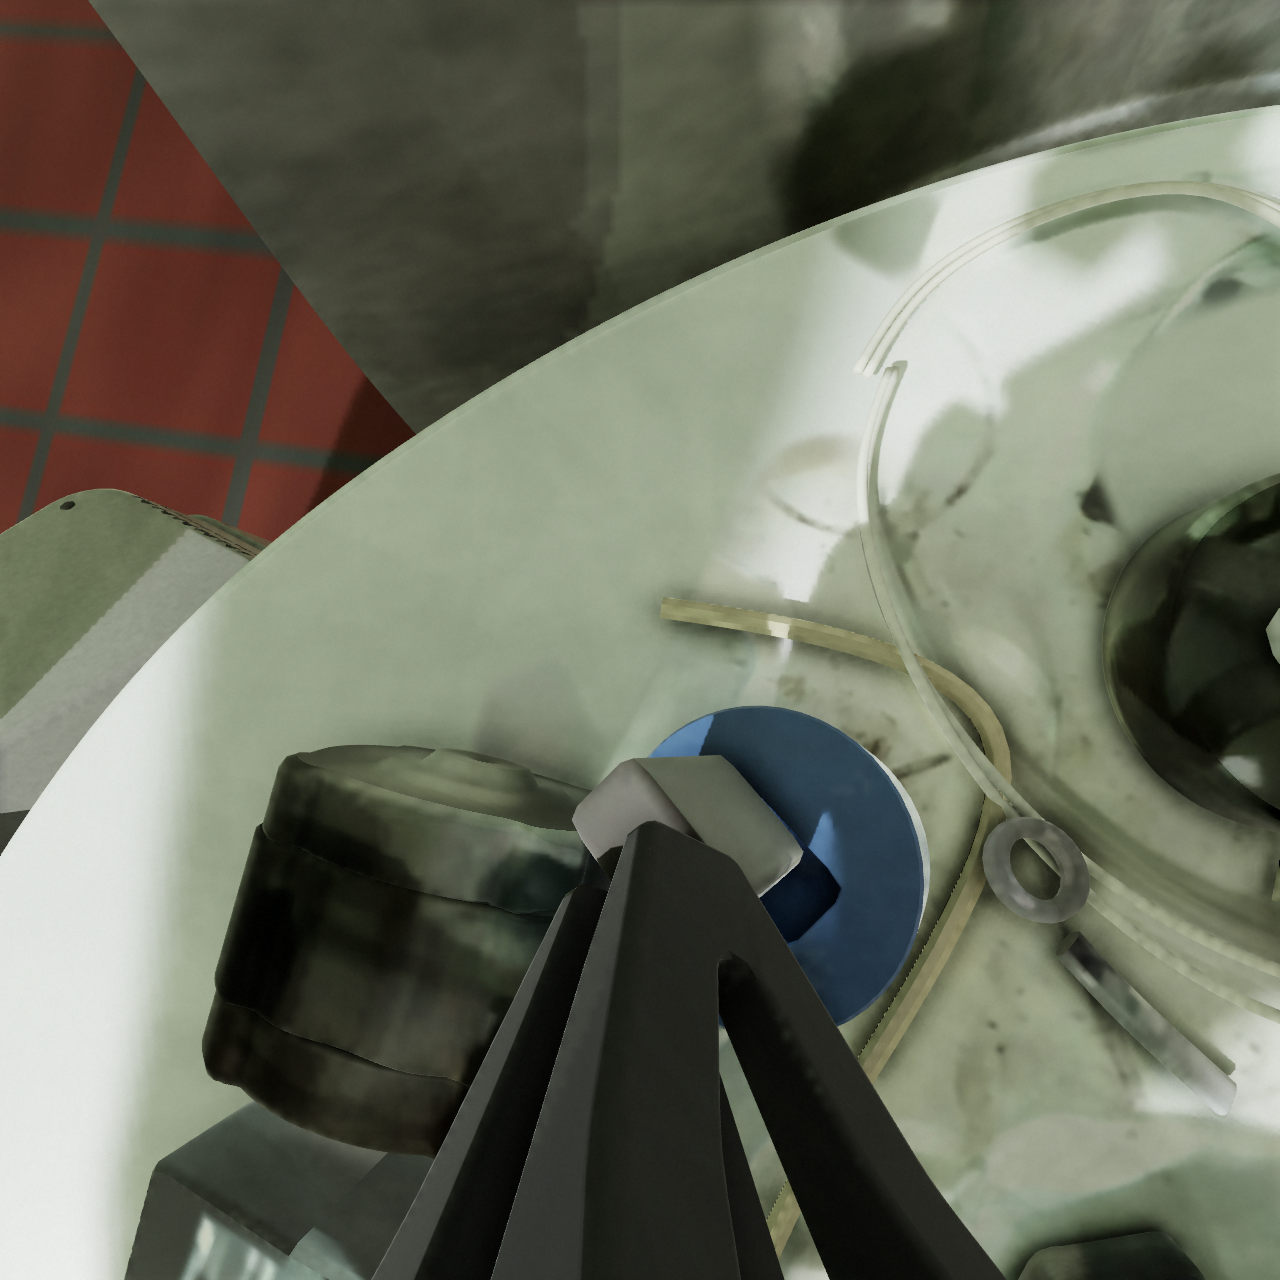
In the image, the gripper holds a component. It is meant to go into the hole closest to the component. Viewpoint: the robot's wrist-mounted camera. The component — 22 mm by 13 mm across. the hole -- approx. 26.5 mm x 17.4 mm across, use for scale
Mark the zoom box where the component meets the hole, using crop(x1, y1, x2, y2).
crop(530, 590, 930, 990)
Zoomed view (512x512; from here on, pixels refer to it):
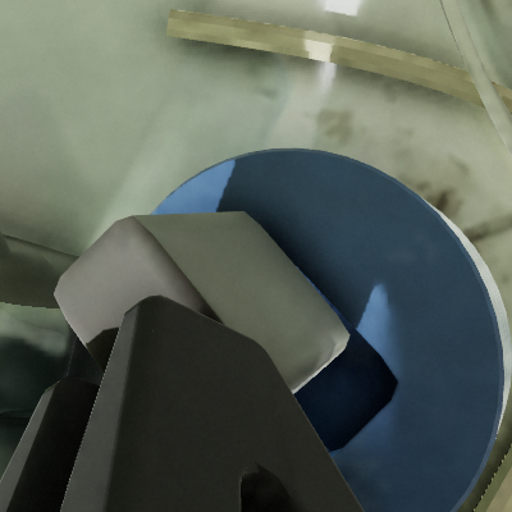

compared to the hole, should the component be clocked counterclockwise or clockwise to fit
counterclockwise

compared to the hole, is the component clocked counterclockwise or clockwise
clockwise

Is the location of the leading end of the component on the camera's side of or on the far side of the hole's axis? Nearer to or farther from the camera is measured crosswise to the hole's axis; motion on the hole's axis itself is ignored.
far side

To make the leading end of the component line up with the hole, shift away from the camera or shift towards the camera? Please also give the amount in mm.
0.9 mm towards

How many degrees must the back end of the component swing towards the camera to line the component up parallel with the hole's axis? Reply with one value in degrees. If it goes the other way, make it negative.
+2

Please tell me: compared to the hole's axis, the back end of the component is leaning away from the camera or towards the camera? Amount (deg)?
2 deg away

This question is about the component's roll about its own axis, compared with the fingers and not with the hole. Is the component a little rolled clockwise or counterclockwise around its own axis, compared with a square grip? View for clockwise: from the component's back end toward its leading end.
counterclockwise

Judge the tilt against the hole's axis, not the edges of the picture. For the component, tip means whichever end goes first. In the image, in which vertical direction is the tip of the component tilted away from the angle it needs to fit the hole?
Up

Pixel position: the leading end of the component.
(265, 300)

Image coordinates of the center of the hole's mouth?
(284, 349)

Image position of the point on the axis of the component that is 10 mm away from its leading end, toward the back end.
(240, 308)

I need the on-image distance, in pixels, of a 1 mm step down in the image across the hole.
8.0

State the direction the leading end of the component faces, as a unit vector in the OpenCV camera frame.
[0.43, 0.14, 0.89]

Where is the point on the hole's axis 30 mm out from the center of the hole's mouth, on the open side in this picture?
(207, 367)

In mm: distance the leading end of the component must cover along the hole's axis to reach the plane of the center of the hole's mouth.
1.9 mm

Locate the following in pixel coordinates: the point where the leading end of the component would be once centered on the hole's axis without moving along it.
(280, 349)

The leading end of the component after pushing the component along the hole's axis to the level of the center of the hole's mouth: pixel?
(269, 300)
